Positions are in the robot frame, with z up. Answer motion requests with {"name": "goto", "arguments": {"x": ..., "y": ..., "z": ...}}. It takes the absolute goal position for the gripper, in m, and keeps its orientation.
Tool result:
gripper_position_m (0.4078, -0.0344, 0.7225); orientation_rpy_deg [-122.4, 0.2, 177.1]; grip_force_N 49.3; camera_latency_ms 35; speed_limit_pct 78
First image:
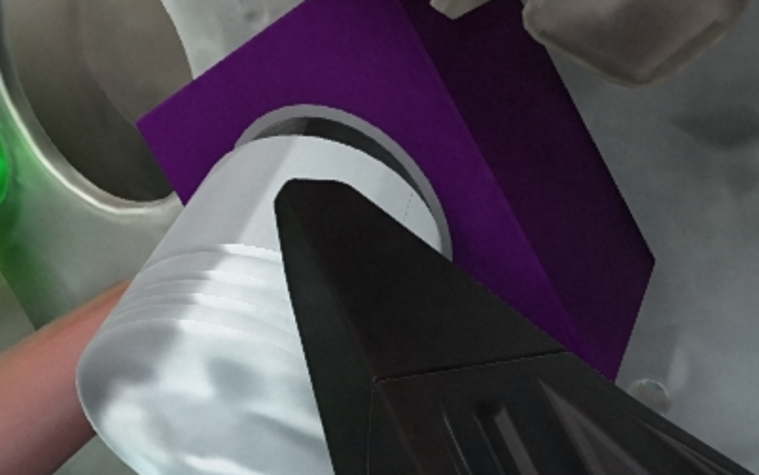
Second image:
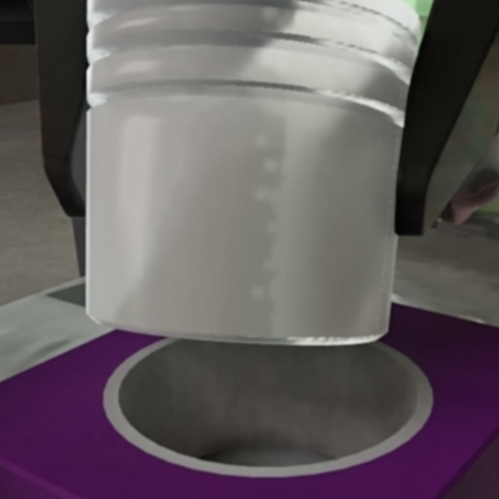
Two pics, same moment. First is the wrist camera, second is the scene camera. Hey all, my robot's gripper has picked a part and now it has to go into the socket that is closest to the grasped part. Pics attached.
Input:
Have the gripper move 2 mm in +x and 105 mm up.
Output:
{"name": "goto", "arguments": {"x": 0.4098, "y": -0.0344, "z": 0.8275}}

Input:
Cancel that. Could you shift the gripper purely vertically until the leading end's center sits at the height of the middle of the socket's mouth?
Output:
{"name": "goto", "arguments": {"x": 0.4078, "y": -0.0344, "z": 0.7135}}
